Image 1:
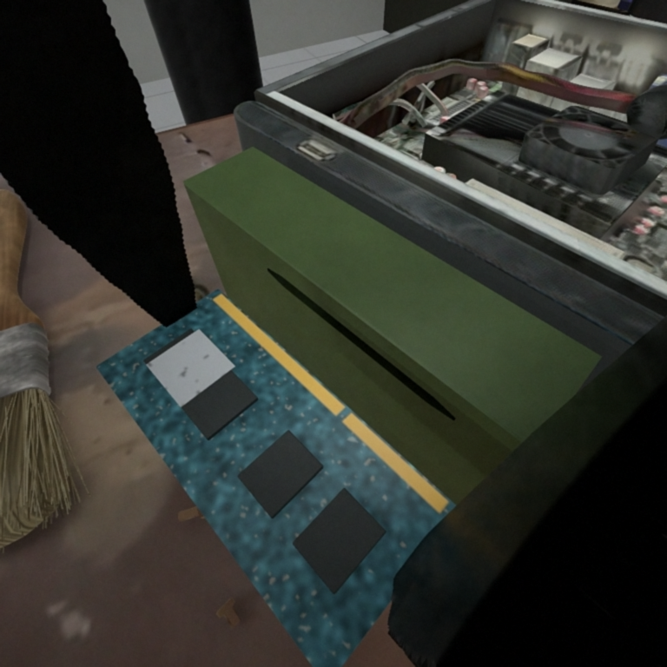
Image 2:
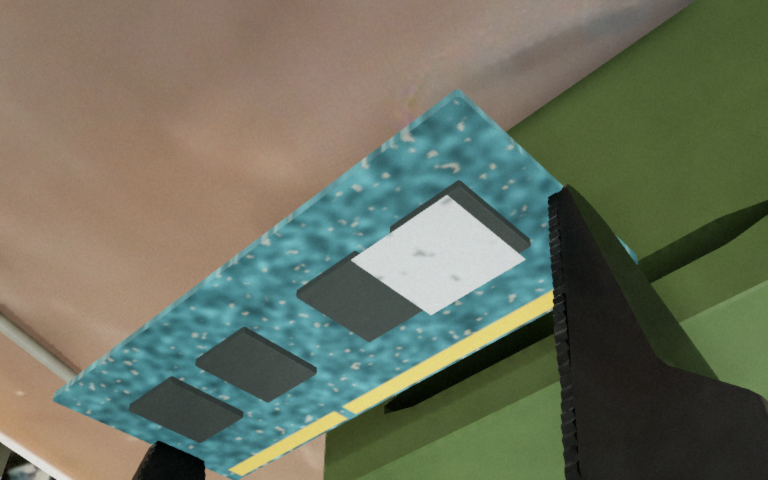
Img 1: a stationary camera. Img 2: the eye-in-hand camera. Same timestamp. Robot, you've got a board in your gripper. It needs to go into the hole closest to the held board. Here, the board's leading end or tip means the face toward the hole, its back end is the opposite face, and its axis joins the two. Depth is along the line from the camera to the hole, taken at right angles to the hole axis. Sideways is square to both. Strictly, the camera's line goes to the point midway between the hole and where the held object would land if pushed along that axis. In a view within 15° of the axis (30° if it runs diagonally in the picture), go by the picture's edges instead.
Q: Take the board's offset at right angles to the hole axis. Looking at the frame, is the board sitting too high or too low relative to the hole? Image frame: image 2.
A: Too low
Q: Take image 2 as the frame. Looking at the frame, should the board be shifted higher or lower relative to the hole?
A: Higher
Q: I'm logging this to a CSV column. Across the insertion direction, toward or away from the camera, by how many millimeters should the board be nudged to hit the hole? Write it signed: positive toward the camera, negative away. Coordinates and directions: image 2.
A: -6.7
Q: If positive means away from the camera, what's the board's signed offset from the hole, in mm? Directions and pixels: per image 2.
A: -6.7 mm
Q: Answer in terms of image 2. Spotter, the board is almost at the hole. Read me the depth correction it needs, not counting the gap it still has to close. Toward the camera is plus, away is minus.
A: -6.7 mm
